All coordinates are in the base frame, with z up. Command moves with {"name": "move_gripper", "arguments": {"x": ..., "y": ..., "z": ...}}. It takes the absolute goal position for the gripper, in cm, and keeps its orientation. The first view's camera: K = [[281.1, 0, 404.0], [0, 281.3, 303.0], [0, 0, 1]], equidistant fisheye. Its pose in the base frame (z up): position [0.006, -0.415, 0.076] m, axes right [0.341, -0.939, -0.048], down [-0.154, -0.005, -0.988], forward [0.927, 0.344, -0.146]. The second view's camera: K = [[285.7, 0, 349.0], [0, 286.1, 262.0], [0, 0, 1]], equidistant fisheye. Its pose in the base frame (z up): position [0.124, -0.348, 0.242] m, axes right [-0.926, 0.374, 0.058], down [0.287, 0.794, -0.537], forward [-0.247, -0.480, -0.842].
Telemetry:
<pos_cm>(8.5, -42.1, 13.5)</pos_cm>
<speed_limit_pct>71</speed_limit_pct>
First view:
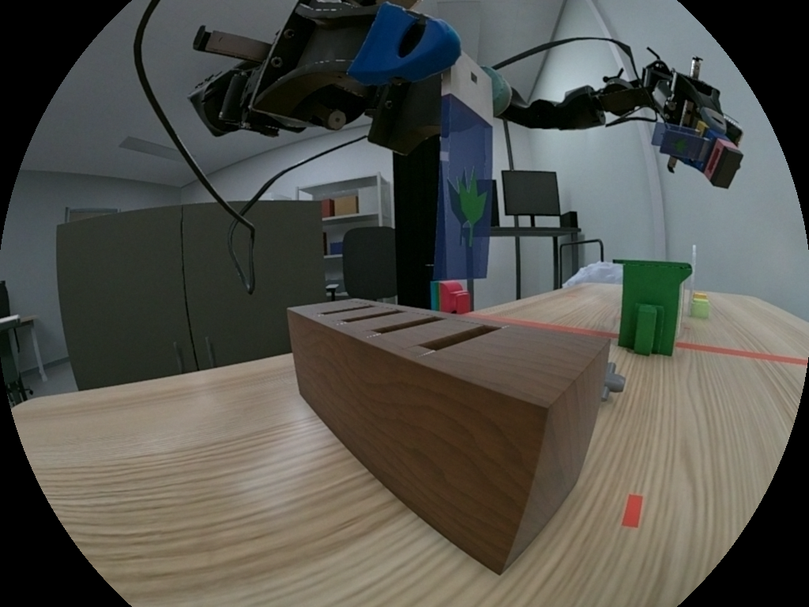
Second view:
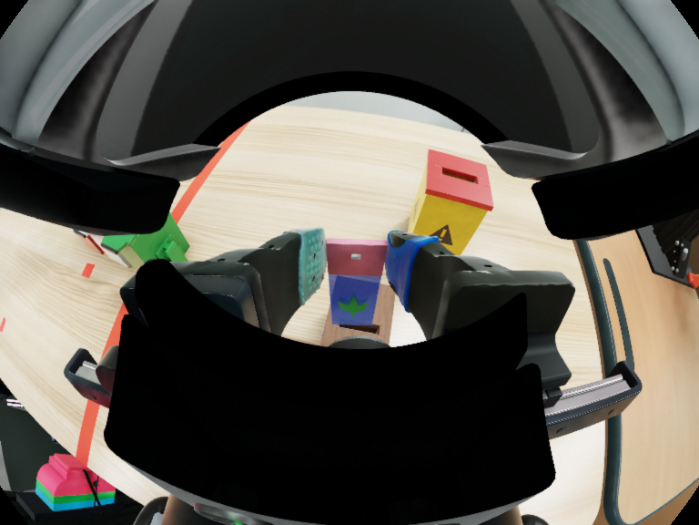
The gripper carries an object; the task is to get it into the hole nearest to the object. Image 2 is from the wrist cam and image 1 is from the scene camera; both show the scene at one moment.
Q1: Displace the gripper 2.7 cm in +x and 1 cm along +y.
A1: {"name": "move_gripper", "arguments": {"x": 11.2, "y": -41.1, "z": 13.5}}
